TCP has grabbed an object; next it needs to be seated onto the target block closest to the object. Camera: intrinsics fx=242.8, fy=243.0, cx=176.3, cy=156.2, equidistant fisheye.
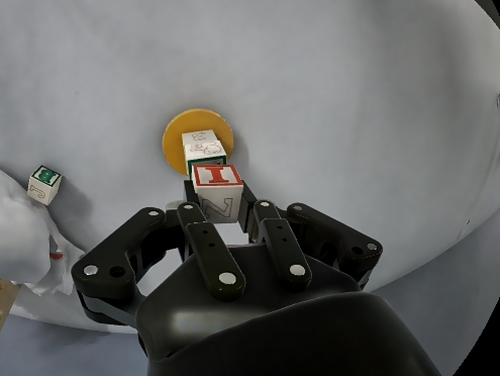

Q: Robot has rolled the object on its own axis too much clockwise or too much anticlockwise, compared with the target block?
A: clockwise
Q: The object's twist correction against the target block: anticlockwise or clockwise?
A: The twist correction is anticlockwise.
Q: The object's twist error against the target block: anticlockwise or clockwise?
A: The twist error is clockwise.
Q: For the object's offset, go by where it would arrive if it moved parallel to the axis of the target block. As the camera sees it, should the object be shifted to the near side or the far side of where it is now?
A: the near side
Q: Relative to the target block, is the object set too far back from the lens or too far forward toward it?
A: Too far back from the lens, 2.4 mm.
